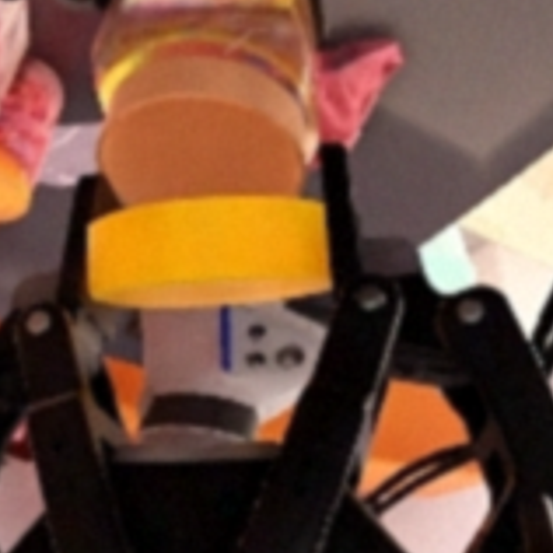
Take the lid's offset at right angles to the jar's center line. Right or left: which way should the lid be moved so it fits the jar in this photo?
left

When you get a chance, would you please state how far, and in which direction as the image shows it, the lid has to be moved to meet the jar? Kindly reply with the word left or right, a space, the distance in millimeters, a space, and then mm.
left 4.9 mm

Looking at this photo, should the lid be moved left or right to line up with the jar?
It should be moved left.

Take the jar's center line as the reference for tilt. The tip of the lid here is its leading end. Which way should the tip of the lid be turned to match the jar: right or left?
Right

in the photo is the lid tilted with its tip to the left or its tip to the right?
left

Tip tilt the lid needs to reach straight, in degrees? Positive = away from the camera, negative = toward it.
+23°

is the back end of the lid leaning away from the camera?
yes

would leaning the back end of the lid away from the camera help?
no
